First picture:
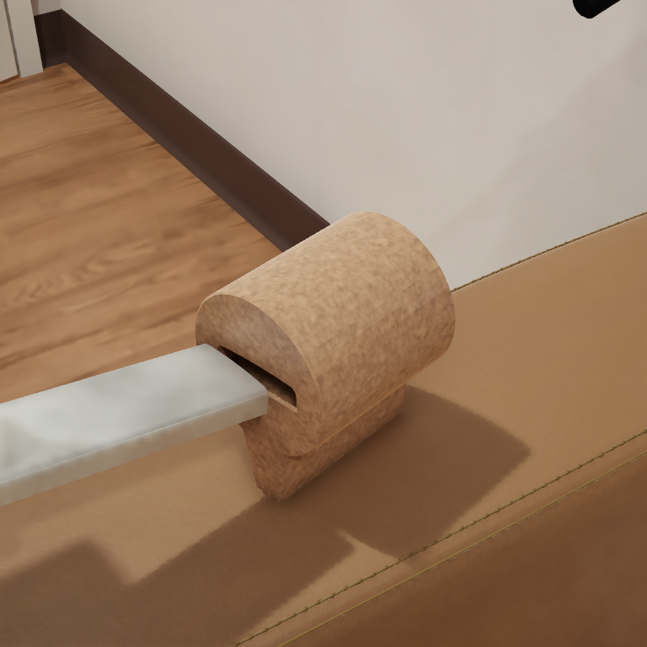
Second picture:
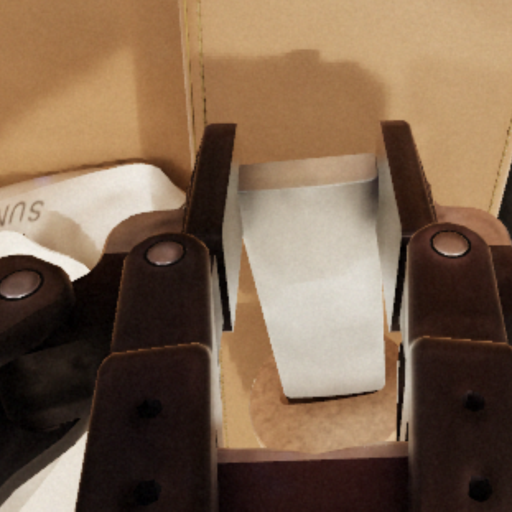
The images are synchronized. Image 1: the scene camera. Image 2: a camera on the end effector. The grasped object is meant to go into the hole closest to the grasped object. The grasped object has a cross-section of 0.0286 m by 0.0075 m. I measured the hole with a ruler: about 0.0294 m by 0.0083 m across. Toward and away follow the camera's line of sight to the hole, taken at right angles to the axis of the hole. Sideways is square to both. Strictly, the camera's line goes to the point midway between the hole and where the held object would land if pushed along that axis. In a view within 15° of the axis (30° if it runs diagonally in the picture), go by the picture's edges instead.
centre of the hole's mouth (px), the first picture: (256, 376)
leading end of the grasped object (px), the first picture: (235, 374)
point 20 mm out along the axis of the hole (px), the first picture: (198, 414)
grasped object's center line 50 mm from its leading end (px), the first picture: (60, 430)
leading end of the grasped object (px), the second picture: (334, 383)
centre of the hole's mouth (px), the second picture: (329, 388)
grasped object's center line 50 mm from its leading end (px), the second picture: (320, 286)
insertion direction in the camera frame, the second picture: [0.20, 0.83, 0.53]
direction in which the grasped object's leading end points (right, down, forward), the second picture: [0.07, 0.72, 0.69]
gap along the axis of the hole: 5 mm
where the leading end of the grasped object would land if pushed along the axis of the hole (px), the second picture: (337, 393)
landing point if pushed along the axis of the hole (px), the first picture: (249, 366)

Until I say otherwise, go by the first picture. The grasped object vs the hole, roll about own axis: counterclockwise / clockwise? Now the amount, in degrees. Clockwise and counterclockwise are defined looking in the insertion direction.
counterclockwise, 1°

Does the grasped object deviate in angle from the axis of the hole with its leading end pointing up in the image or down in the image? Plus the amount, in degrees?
down, 13°

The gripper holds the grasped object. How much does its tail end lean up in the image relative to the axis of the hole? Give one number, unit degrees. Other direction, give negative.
13

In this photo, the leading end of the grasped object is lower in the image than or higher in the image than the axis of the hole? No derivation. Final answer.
higher

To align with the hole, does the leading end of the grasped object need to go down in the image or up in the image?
down

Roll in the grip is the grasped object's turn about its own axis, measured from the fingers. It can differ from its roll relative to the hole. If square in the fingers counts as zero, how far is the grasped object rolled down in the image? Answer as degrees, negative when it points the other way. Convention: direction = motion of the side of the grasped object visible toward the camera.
-1

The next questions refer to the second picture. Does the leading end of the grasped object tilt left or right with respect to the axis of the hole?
left

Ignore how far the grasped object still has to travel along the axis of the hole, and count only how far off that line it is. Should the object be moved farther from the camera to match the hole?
Yes

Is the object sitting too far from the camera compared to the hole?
No
